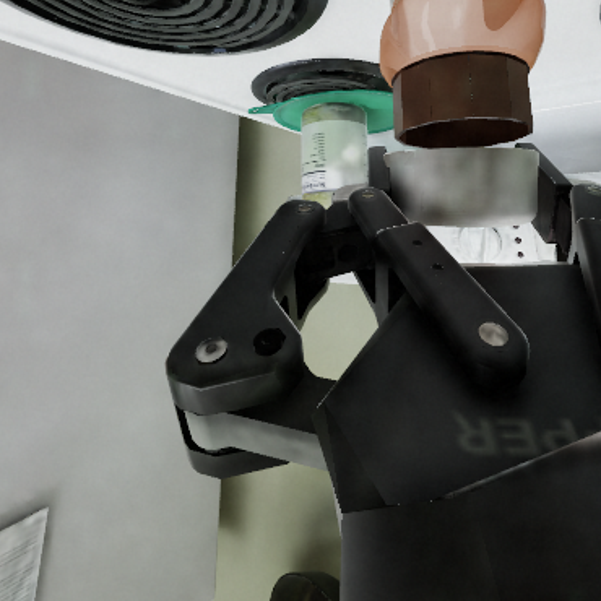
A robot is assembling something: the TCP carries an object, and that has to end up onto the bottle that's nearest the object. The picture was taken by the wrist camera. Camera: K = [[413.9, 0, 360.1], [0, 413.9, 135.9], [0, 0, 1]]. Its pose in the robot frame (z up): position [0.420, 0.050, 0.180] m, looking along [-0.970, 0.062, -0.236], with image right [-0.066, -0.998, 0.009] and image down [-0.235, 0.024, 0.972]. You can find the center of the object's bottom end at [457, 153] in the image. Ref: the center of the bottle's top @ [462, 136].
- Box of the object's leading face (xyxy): [383, 147, 538, 158]
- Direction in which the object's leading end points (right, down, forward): [0.00, -0.99, 0.12]
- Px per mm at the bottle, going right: 2.9
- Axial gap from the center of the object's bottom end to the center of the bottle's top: 5.2 mm
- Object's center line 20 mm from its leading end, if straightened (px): [461, 209]
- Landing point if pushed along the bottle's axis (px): [456, 139]
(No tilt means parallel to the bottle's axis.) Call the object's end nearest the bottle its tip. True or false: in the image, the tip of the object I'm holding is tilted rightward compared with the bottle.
True
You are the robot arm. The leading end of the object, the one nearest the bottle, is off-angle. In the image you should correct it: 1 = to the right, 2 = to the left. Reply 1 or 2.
2
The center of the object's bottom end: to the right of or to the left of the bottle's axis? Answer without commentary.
Left
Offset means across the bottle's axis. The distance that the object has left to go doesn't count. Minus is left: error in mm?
-2.1 mm
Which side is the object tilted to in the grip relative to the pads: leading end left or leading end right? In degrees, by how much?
Right, 1°
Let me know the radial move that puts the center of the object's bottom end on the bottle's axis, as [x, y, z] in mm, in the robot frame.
[5.5, -1.1, 0.0]
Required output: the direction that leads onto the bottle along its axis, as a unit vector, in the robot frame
[0.00, 0.00, -1.00]
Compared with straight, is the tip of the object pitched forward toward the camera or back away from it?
The tip is pitched forward toward the camera.
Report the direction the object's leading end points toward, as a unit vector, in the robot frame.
[0.12, -0.01, -0.99]
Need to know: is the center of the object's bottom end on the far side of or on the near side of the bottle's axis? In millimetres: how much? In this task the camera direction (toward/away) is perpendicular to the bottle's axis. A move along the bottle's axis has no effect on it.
Can't tell exactly from this view: probably between 1.0 mm to the far side and 13.0 mm to the far side. I'd look again from closer, or from another side.
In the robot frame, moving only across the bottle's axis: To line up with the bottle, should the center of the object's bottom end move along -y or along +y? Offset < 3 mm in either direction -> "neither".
neither
